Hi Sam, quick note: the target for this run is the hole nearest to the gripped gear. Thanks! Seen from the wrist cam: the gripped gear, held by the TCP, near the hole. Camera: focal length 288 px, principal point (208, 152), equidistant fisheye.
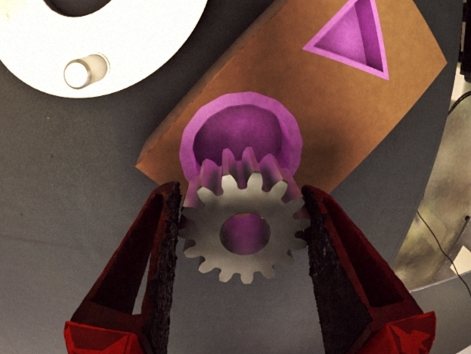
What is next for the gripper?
Tilt the gripped gear's rear end 3 degrees right and 7 degrees to the far side, pivoting on its leading end. Shift the gripped gear 6.5 mm right and 6.6 mm to the near side. Then slide it straight in.
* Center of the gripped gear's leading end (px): (241, 199)
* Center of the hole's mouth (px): (242, 154)
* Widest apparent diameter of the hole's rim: 101 px
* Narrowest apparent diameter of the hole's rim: 92 px
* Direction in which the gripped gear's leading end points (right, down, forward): [0.05, -0.29, 0.96]
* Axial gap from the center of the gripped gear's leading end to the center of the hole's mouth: 24.4 mm
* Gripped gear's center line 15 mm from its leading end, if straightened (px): (247, 221)
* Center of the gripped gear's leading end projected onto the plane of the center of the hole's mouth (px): (233, 171)
